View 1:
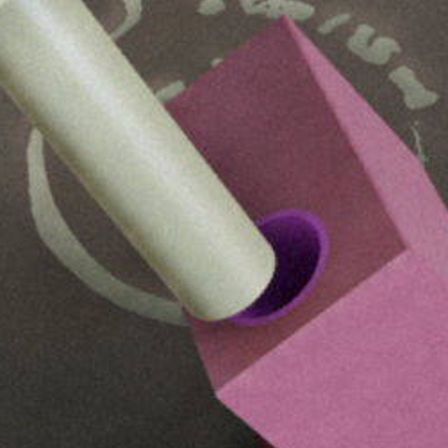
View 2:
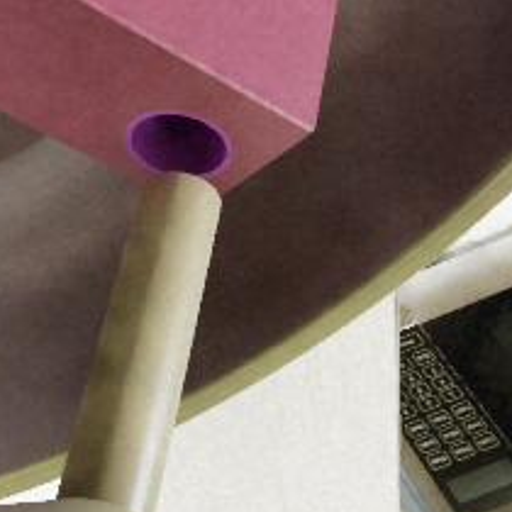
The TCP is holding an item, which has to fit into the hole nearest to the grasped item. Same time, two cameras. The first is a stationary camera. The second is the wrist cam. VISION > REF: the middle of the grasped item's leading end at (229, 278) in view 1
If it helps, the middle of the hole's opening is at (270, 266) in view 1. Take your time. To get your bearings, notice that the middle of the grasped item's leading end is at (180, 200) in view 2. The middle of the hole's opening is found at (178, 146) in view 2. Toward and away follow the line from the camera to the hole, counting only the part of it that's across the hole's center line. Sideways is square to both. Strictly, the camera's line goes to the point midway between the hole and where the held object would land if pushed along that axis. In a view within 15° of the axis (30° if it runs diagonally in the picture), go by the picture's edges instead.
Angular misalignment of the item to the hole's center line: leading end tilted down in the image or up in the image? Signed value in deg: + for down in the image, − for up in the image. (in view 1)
7
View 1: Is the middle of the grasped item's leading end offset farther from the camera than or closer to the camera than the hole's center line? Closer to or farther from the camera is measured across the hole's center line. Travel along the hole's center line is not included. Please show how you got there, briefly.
View 1: leading end at (229, 278), hole at (270, 266)
View 2: leading end at (180, 200), hole at (178, 146)
Let g be the gap along the axis, d the offset away from view 1's camera, and s the offset downward in view 1
s ≈ 3.5 mm
In view 1 it looks 2.1 mm out along the axis: 0.75 g + 0.66 d - 0.01 s = 2.1
In view 2 it looks 1.9 mm across the axis (right is positive): -0.99 d - 0.15 s = 1.9
Solving: g = 5.0 mm, d = -2.4 mm
=> closer
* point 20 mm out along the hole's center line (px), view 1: (152, 155)
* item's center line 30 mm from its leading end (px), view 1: (64, 71)
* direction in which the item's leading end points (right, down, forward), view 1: [0.42, 0.68, 0.61]
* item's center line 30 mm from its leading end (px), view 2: (128, 411)
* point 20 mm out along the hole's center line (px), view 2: (142, 287)
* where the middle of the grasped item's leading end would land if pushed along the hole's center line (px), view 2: (187, 167)
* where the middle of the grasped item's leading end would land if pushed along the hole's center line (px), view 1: (257, 304)
